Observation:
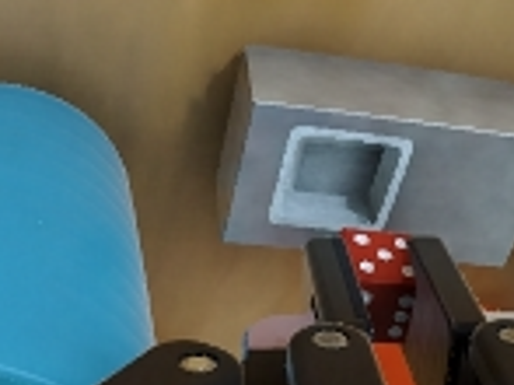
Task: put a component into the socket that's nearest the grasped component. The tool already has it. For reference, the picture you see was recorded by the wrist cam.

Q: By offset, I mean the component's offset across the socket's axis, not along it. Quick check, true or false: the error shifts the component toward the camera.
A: False
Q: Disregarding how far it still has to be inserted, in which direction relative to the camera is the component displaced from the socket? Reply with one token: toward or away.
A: away
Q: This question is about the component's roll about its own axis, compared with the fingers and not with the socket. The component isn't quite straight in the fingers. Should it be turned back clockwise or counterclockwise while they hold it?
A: It should be turned back counterclockwise, 7 degrees.
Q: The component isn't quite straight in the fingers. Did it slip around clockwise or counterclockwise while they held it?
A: It slipped around clockwise, 7 degrees.
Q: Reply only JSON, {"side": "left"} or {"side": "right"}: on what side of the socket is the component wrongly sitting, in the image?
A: {"side": "right"}
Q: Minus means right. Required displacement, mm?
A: 2 mm
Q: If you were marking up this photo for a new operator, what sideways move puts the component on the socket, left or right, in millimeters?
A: Left, 2 mm
